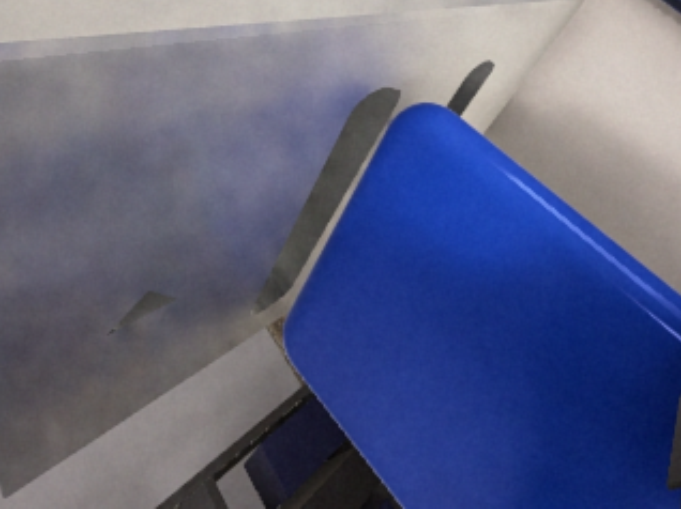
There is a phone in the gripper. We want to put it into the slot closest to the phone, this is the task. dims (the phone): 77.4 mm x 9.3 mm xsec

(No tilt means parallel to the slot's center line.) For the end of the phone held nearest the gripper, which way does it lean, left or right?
right
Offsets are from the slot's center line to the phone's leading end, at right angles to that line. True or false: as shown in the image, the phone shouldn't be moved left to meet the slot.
False
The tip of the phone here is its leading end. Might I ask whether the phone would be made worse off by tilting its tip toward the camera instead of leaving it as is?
No
